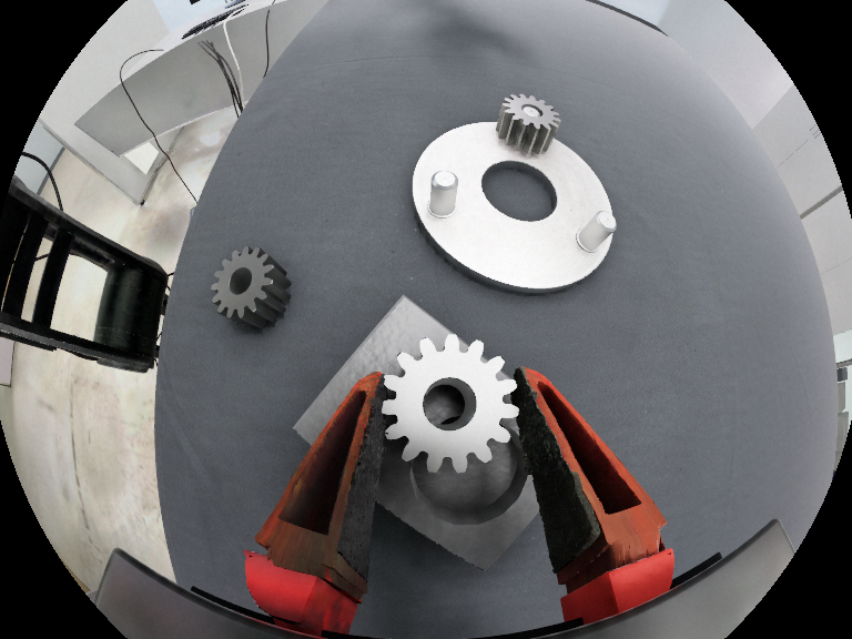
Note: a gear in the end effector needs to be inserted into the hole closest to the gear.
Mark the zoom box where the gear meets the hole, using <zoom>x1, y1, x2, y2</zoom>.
<zoom>290, 200, 660, 570</zoom>
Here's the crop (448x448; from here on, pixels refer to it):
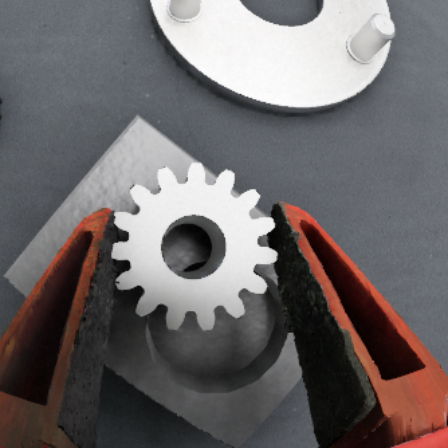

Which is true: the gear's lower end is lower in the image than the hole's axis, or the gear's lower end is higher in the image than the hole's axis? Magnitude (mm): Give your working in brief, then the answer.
Leading end at x=187, y=247, hole at x=219, y=329
Gap along the axis ≈ 1.8 mm
Pushed straight in, it lands at x=187, y=247
Its miss has a component of 83.3 px toward the top of the picture
Scale that way ≈ 3.09 px/mm
Offset = 83.3 / 3.09 = 27.0 mm
So: 27.0 mm higher

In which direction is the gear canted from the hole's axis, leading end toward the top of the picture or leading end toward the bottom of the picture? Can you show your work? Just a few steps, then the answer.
Leading end at x=187, y=247
20 mm back along its center line: x=192, y=247
If it were straight, that would be at x=192, y=249
The difference has a component of 2.6 px toward the top of the picture
At about 3.89 px/mm, that's 2.6 / 3.89 = 0.7 mm
Its back end leans asin(0.7 / 20) = 2° that way, so its leading end points toward the bottom of the picture
So: Down

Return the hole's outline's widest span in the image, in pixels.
144

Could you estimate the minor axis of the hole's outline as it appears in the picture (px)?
132

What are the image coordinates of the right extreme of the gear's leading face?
x=254, y=245

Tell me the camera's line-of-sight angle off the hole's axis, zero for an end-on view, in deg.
17

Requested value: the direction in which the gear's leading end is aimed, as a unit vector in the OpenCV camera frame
[0.00, 0.28, 0.96]

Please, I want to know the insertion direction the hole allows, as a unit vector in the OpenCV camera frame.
[0.00, 0.25, 0.97]

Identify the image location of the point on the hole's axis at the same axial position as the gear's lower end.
x=220, y=330
